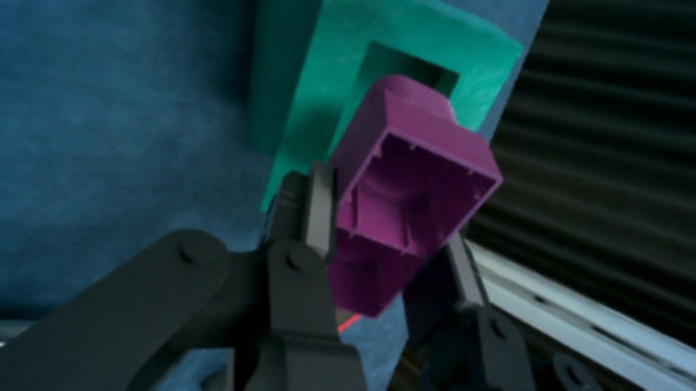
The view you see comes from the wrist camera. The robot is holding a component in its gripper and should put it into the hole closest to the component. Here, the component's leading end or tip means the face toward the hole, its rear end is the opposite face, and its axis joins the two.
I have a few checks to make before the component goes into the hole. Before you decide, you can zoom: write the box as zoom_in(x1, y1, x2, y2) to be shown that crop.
zoom_in(170, 0, 510, 340)
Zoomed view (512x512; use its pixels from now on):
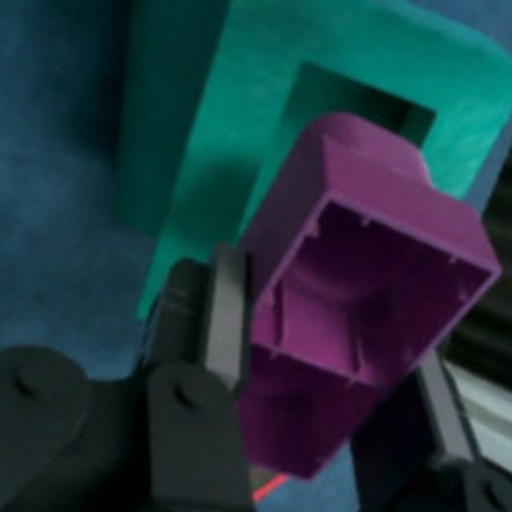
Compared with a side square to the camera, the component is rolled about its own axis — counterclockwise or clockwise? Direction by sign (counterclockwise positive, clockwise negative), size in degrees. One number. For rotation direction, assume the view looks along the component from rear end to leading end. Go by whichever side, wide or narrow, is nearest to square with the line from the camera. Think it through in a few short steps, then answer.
Across its leading end, its midline runs from [251, 217] to [364, 264]
Square to the camera, that would run from [246, 245] to [373, 237]
So it's rolled about 31° clockwise
Answer: -31
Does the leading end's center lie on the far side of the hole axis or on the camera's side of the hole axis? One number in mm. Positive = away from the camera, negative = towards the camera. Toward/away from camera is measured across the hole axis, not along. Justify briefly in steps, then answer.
Leading end at [309, 241], hole at [317, 210]
Gap along the axis ≈ 19.7 mm
Pushed straight in, it lands at [306, 204]
Its miss has a component of 7.0 px towards the camera
Scale that way ≈ 3.76 px/mm
Offset = 7.0 / 3.76 = 1.9 mm
Answer: -1.9
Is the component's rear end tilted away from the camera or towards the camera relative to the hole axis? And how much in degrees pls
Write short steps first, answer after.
Leading end at [309, 241]
30 mm back along its center line: [314, 334]
If it were straight, that would be at [315, 317]
The difference has a component of 17.7 px away from the camera
At about 4.57 px/mm, that's 17.7 / 4.57 = 3.9 mm
Its rear end leans asin(3.9 / 30) = 7° that way, so its leading end points towards the camera
Answer: away, 7 degrees
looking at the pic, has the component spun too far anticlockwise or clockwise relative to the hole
clockwise
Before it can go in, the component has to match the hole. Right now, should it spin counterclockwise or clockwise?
counterclockwise
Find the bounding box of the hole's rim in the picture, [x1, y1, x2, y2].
[214, 59, 439, 330]
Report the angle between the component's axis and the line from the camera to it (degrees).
34 degrees
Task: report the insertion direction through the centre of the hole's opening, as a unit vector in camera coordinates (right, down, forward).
[0.02, -0.52, 0.85]
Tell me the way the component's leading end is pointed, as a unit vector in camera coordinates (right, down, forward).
[0.02, -0.63, 0.78]
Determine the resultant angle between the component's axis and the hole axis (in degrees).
7 degrees
